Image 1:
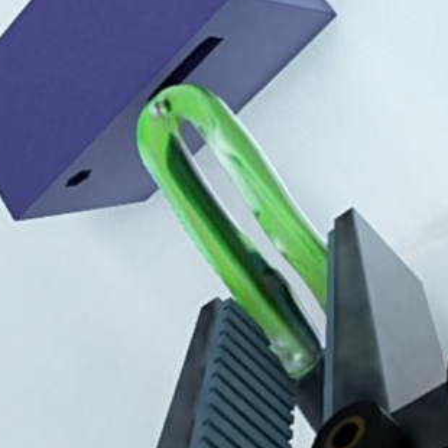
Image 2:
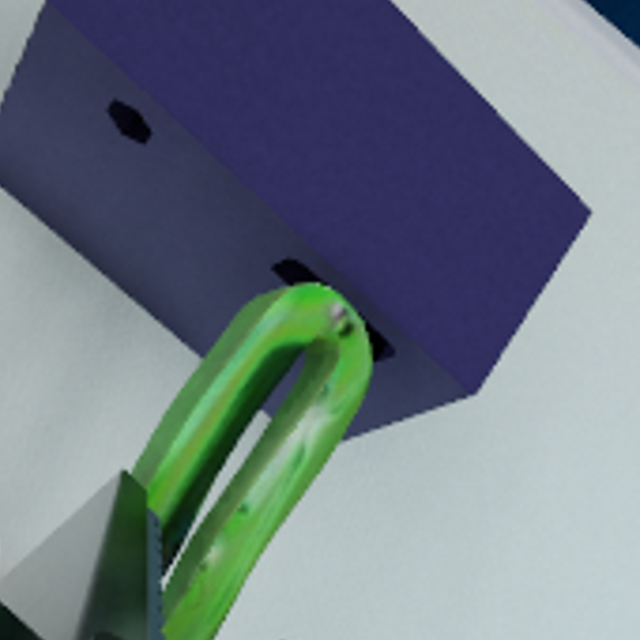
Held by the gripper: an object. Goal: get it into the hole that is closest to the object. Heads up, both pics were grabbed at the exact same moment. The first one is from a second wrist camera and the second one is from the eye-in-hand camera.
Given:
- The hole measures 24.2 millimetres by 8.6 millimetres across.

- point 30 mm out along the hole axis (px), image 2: (237, 453)
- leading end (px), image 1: (161, 98)
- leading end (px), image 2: (337, 307)
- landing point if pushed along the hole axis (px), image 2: (358, 276)
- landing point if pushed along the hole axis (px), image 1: (146, 77)
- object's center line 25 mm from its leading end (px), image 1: (219, 185)
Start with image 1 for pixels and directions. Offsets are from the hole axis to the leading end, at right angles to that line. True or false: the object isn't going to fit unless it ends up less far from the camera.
False
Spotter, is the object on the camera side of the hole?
Yes
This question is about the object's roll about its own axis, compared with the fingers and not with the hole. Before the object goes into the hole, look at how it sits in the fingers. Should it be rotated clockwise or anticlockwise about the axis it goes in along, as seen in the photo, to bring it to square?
It should be rotated anticlockwise.
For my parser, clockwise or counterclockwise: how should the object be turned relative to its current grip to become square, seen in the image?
counterclockwise
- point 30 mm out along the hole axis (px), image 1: (255, 168)
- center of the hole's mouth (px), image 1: (183, 70)
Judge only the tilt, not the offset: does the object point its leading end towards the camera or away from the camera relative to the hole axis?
away
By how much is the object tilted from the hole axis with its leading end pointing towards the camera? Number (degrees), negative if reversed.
-3
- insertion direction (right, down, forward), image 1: [-0.56, -0.72, 0.40]
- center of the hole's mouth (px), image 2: (335, 310)
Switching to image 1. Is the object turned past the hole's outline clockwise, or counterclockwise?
clockwise
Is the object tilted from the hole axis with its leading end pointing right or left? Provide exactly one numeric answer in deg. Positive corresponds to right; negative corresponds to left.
+1
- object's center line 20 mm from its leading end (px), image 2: (271, 407)
